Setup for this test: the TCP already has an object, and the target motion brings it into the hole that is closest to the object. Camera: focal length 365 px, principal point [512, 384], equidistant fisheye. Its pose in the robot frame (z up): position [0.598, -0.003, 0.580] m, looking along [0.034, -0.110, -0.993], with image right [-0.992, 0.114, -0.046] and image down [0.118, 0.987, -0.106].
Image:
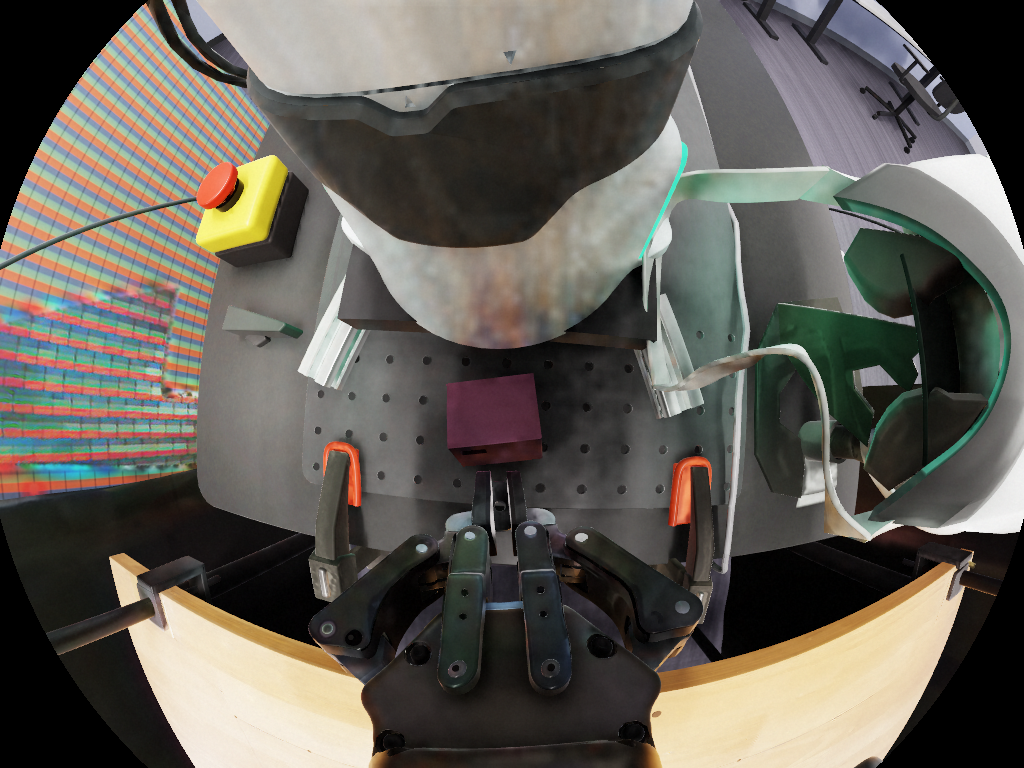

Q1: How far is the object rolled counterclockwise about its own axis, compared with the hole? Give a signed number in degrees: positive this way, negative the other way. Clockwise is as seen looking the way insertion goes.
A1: -17
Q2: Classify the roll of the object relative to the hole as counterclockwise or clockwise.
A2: Clockwise
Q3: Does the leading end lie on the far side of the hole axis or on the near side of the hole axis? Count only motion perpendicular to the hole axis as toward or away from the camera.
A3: Far side
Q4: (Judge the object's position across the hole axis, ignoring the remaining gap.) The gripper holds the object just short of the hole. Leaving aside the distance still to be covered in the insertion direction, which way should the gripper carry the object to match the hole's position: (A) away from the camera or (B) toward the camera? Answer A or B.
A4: B
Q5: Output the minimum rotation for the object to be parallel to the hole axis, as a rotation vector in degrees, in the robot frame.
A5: [-1, 0, 0]
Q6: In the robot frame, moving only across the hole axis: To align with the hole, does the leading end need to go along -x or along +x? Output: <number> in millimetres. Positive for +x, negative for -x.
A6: 10.6
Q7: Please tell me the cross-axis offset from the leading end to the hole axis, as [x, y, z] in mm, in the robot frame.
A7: [10.6, -1.8, 4.7]
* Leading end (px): [497, 482]
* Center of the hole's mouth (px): [473, 452]
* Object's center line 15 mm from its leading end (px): [499, 510]
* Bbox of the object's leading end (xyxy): [487, 480, 508, 483]
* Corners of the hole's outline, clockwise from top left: [459, 451], [485, 449], [487, 452], [462, 455]
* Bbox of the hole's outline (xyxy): [459, 449, 487, 455]
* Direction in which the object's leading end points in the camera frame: [-0.09, -0.87, 0.48]
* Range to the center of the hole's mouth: 18.8 cm
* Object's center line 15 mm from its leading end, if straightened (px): [499, 511]
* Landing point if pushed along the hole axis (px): [495, 452]
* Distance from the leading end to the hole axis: 11.7 mm
